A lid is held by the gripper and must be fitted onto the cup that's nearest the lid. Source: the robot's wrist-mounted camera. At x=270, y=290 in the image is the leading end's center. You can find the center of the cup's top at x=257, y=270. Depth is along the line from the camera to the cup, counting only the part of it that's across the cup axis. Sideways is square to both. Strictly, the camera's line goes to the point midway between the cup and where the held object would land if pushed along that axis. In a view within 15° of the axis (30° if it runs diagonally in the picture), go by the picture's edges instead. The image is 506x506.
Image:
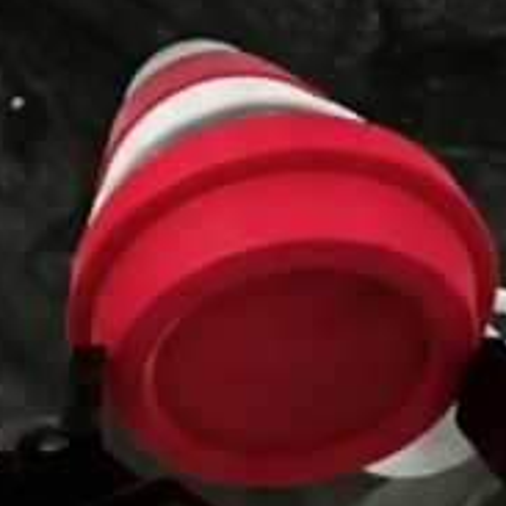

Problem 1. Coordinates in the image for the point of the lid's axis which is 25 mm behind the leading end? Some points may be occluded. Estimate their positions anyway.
x=288, y=367
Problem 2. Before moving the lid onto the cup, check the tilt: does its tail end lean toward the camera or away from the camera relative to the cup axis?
Away
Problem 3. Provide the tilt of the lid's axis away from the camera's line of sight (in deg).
43°
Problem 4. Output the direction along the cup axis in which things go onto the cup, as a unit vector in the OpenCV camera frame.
[-0.05, -0.45, 0.89]
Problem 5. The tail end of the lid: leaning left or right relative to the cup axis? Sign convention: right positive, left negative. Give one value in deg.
-6
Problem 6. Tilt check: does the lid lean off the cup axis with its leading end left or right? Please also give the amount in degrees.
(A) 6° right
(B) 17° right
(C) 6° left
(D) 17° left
A
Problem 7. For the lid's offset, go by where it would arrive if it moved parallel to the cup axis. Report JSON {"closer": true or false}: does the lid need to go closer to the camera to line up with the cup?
{"closer": false}
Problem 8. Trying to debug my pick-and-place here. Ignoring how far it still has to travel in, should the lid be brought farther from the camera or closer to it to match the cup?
Farther
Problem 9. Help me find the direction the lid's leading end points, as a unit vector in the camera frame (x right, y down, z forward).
[-0.04, -0.66, 0.75]
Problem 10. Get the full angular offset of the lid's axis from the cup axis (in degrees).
15°
